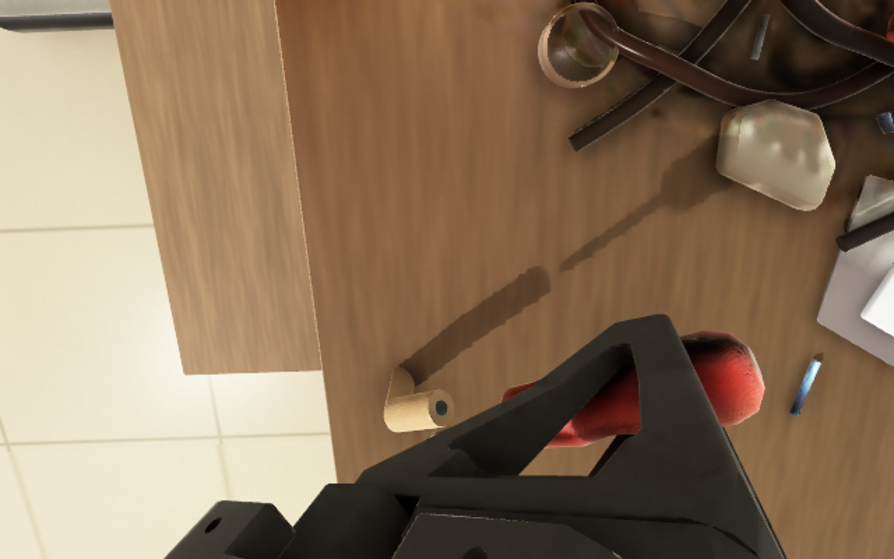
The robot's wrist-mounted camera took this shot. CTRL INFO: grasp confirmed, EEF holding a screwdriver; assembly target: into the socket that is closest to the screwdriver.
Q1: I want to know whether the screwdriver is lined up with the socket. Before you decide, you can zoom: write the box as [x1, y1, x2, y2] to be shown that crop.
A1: [360, 340, 520, 500]
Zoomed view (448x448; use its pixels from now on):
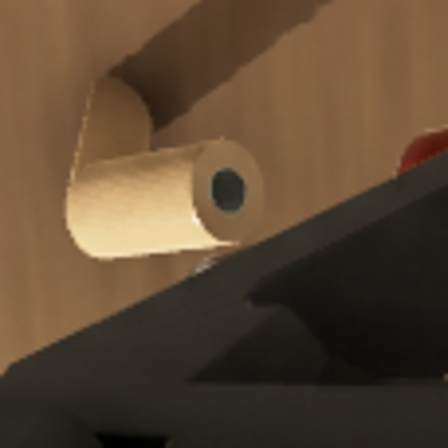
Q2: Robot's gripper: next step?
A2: Swing the screwdriver's rear end 5 degrees toward the bottom of the picture and 7 degrees toward the viewer, pivoting on its leading end. Shift the screwdriver 0.0099 m toward the top of the picture and 0.0086 m away from the viewer. Then push it straight in.
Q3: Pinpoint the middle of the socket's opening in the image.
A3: (228, 191)
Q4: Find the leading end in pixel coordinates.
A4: (189, 283)
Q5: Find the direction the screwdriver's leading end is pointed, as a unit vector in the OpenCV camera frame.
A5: [-0.76, 0.34, 0.56]
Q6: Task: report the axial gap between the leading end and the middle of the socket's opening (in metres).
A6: 0.0008 m
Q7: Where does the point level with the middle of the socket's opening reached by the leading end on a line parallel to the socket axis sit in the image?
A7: (184, 283)
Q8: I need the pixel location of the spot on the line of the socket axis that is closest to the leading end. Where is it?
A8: (233, 190)
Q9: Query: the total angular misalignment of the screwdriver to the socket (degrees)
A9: 9 degrees
